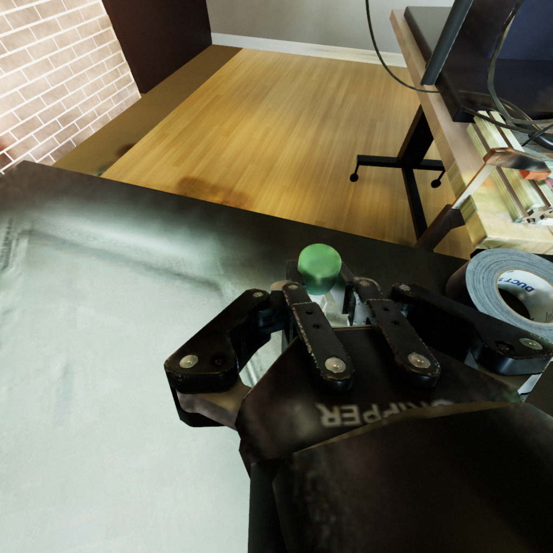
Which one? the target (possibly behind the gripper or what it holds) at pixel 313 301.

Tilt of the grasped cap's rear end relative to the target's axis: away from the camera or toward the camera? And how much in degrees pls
0.7° away

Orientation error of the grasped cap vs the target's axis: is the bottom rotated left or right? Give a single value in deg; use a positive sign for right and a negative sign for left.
-0.2

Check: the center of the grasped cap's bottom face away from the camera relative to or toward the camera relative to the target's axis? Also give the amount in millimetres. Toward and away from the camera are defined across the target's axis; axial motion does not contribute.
1 mm away
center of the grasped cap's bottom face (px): (315, 279)
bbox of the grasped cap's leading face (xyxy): [296, 263, 334, 295]
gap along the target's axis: 30 mm
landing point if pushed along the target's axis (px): (310, 298)
